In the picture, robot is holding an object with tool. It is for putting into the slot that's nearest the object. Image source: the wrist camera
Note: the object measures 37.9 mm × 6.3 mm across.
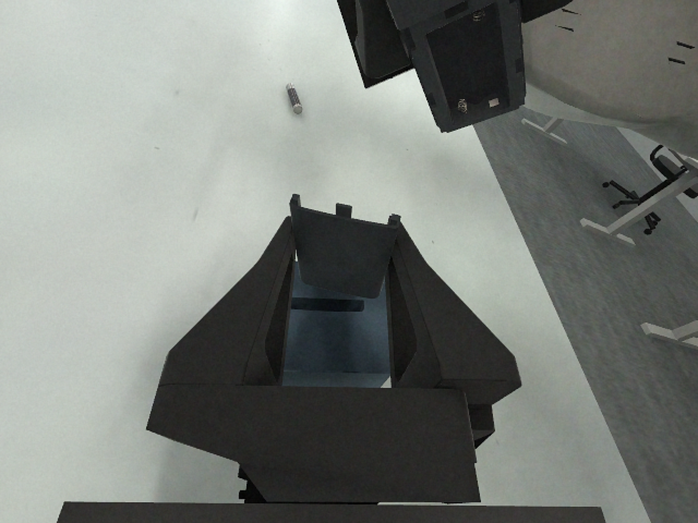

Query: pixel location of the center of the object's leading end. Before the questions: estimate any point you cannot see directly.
(340,287)

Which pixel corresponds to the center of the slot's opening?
(326,304)

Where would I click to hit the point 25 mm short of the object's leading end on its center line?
(341,260)

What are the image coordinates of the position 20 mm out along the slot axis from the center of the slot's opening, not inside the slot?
(329,286)

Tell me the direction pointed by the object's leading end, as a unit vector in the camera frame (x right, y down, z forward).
[-0.05, 0.51, 0.86]

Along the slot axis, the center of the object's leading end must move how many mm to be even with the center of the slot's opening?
15.4 mm

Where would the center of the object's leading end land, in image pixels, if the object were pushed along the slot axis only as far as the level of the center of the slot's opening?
(336,301)

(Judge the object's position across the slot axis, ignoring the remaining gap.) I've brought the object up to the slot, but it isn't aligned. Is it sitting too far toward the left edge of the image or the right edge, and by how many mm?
The right edge, 4.9 mm

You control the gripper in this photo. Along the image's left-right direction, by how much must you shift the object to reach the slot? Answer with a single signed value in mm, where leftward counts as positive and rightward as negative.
+4.9 mm

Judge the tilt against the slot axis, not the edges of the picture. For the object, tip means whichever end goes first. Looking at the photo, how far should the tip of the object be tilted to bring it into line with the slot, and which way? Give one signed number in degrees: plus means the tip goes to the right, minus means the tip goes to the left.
-4°

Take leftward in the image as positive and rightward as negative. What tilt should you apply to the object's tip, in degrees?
4°

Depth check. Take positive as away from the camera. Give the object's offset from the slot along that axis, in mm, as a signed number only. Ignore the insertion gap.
+2.8

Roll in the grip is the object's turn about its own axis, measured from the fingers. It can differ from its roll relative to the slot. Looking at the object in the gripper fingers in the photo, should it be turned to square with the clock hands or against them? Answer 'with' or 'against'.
against

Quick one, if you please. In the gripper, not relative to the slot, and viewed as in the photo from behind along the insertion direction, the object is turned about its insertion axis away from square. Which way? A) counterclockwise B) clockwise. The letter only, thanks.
B

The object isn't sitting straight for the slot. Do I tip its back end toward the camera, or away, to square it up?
Away

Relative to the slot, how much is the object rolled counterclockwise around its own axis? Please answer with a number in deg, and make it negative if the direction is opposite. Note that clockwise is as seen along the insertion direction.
-13
